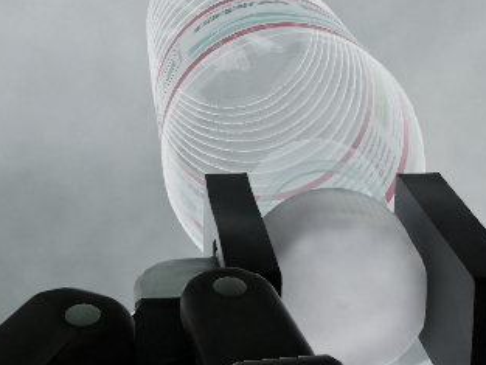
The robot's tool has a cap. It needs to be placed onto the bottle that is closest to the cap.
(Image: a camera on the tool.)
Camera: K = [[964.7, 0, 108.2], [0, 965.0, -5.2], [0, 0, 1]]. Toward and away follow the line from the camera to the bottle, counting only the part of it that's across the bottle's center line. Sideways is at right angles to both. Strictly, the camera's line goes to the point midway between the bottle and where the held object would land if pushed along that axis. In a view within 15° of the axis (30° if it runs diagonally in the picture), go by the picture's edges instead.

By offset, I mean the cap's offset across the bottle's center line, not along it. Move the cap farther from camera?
Yes
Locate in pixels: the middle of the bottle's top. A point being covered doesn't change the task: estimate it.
(322, 226)
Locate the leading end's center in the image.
(327, 267)
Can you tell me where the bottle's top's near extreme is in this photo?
(295, 168)
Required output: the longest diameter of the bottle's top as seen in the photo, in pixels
139 px
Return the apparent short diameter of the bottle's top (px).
123 px
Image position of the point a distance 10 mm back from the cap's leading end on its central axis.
(341, 298)
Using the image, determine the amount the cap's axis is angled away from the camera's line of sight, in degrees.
30 degrees
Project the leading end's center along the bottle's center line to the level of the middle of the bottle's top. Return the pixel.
(283, 167)
